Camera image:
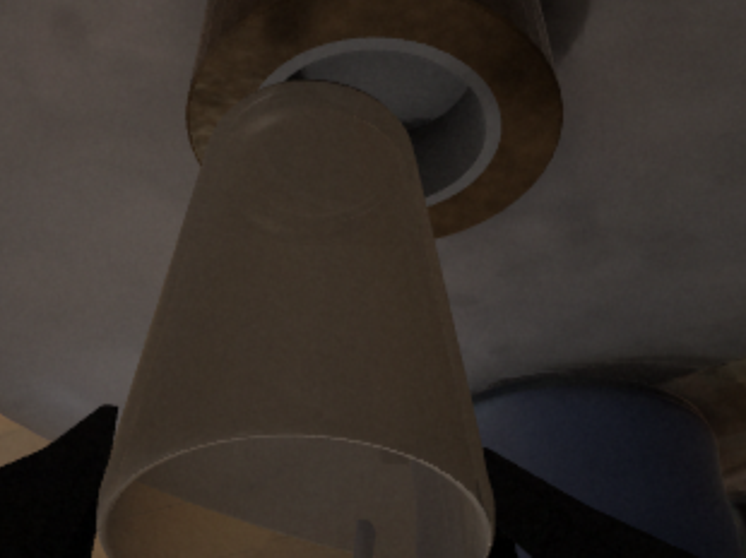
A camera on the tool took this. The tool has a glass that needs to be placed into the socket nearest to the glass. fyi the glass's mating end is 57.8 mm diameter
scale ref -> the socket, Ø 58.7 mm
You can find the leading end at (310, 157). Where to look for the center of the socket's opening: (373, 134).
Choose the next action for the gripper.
Tilt the glass's rear end 7° away from the camera, pivoting on its leading end. Shift the glass 16.2 mm right and 4.1 mm toward the camera. Then slide it straight in.
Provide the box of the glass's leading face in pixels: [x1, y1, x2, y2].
[211, 76, 410, 228]
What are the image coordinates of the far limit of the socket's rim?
(369, 206)
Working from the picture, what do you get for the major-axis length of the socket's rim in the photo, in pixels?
225 px
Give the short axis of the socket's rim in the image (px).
156 px
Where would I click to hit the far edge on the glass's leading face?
(311, 228)
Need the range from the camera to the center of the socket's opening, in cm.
23.4 cm
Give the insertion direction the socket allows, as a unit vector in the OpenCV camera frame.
[0.02, -0.69, 0.72]
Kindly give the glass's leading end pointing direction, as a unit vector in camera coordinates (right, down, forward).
[0.00, -0.60, 0.80]
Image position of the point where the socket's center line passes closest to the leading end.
(373, 148)
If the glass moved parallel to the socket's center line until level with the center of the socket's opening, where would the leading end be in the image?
(311, 144)
